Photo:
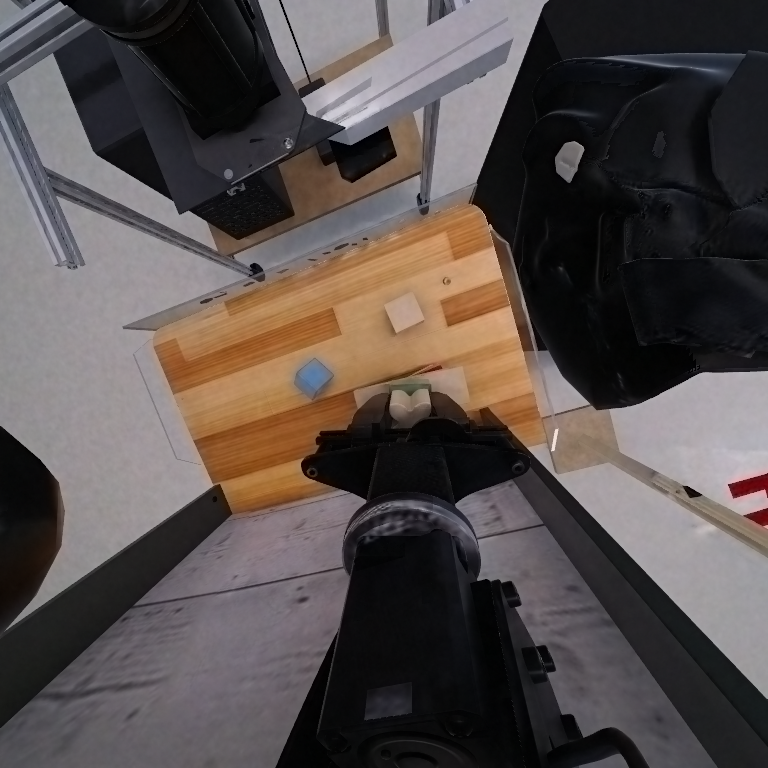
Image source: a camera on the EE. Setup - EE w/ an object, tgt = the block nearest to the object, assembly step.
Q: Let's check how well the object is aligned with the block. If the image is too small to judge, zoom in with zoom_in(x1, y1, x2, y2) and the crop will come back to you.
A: zoom_in(350, 350, 450, 450)
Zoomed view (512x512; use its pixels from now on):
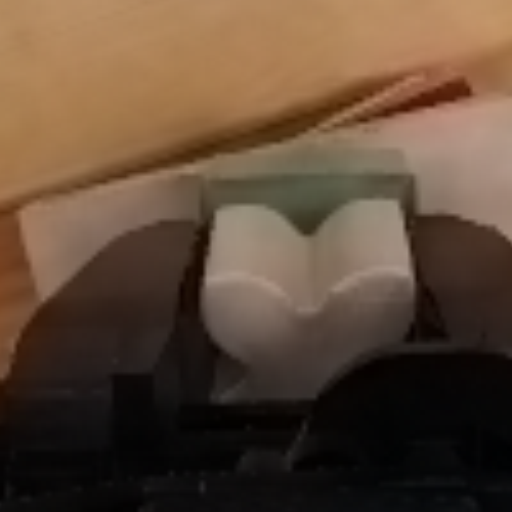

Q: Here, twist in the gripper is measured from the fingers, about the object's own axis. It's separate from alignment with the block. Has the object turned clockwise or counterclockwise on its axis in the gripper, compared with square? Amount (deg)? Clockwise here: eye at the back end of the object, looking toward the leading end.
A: clockwise, 1°

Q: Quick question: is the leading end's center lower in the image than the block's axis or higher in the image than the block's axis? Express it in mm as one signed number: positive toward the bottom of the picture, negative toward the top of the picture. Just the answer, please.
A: 0.0

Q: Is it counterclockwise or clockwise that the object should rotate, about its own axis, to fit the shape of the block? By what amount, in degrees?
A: 0°

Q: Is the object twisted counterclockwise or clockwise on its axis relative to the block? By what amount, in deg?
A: 0°

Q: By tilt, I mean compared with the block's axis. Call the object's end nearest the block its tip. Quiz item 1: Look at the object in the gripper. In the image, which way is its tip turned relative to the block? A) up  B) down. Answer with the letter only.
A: A

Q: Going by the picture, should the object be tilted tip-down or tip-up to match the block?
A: tip-down
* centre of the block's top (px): (311, 282)
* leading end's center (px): (309, 286)
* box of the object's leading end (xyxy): [212, 195, 403, 371]
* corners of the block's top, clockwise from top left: (200, 178), (417, 172), (422, 385), (209, 388)
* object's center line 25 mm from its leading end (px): (309, 371)
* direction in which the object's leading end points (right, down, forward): [0.09, -0.31, 0.94]

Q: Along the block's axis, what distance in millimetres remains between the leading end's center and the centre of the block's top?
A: Hard to tell from nearly end-on: about 0 to 18 mm. A side view would help.
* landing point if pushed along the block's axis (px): (309, 282)
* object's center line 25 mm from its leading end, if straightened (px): (306, 334)
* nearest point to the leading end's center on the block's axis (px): (311, 286)
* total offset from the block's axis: 0.3 mm
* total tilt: 10°
